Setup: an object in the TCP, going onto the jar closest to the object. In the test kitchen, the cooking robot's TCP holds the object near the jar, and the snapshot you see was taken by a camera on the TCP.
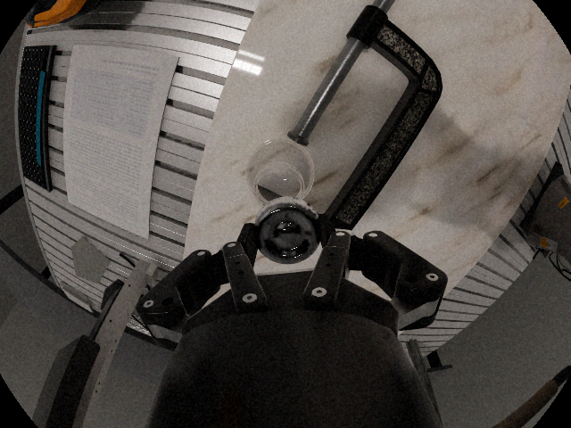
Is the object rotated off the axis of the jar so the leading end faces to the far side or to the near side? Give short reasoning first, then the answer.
If it were straight, the object would be seen about 36° from end-on
It's seen about 23° from end-on
Its rear end leans 36 - 23 = 13° to the near side, so its leading end points to the far side
Answer: Far side

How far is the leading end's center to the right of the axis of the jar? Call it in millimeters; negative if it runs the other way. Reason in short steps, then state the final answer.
Leading end at [287, 228], jar at [278, 192]
Gap along the axis ≈ 40.6 mm
Pushed straight on, it lands at [287, 203]
Its miss has a component of 8.5 px right
Scale that way ≈ 1.07 px/mm
Offset = 8.5 / 1.07 = 7.9 mm
Answer: 7.9

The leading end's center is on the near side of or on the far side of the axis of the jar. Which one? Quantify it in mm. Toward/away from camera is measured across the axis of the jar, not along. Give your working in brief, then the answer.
Leading end at [287, 228], jar at [278, 192]
Gap along the axis ≈ 40.6 mm
Pushed straight on, it lands at [287, 203]
Its miss has a component of 11.2 px to the far side
Scale that way ≈ 0.94 px/mm
Offset = 11.2 / 0.94 = 11.9 mm
Answer: 11.9 mm to the far side
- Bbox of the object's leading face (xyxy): [254, 196, 320, 257]
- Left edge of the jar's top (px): [252, 191]
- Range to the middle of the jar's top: 20.8 cm
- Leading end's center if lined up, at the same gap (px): [277, 215]
